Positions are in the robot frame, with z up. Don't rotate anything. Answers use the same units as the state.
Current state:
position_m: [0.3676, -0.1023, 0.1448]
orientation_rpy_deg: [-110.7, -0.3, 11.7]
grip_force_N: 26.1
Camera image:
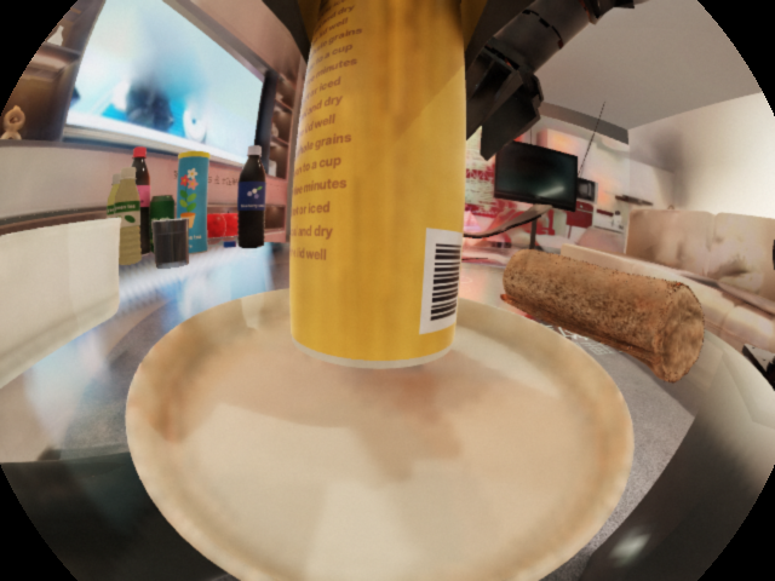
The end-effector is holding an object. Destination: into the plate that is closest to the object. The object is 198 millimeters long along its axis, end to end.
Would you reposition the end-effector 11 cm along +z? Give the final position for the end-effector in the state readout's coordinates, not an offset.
[0.3676, -0.1023, 0.2548]

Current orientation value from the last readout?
[-110.7, -0.3, 11.7]
